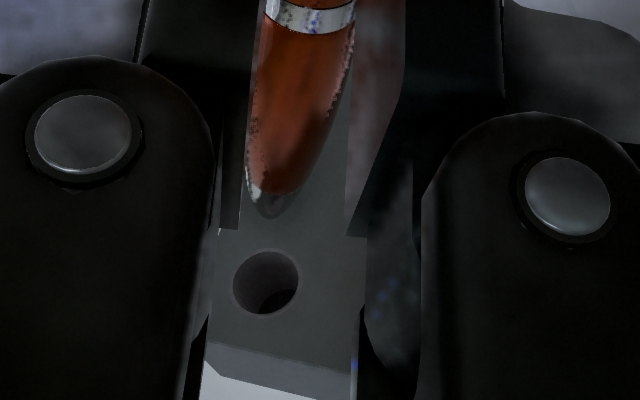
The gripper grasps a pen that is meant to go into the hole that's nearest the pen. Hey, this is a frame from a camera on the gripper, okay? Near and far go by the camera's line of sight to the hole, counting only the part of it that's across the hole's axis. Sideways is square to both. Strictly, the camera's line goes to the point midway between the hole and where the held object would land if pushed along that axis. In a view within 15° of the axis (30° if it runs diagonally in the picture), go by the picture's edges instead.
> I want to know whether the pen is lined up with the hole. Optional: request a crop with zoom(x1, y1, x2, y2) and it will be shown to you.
zoom(30, 10, 380, 360)
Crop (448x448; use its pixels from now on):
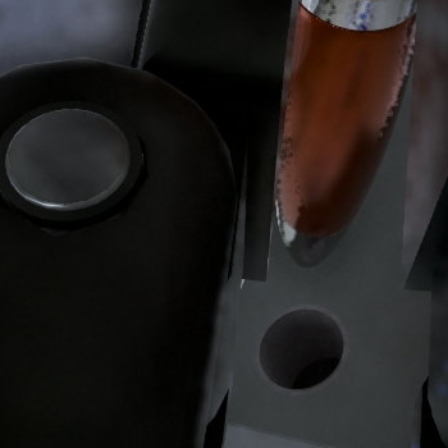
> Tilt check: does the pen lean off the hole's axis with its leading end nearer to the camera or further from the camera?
Further
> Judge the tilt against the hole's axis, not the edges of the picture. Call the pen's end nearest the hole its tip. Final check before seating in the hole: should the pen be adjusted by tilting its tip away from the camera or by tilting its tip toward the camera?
It should be adjusted by tilting its tip 11° toward the camera.
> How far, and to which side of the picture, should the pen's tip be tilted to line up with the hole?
15° to the right
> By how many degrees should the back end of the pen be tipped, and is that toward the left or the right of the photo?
15°, toward the left.
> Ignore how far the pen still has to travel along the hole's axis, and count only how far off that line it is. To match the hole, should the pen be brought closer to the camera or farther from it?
Closer
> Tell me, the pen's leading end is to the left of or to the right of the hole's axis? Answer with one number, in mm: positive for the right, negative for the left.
7
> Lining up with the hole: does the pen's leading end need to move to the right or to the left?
Left
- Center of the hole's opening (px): (301, 348)
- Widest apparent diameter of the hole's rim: 88 px
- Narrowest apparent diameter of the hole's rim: 76 px
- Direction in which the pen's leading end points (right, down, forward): [-0.15, 0.46, 0.88]
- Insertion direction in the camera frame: [0.18, 0.49, 0.85]
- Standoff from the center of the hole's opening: 9 mm
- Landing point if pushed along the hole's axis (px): (321, 285)
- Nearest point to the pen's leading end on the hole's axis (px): (285, 321)
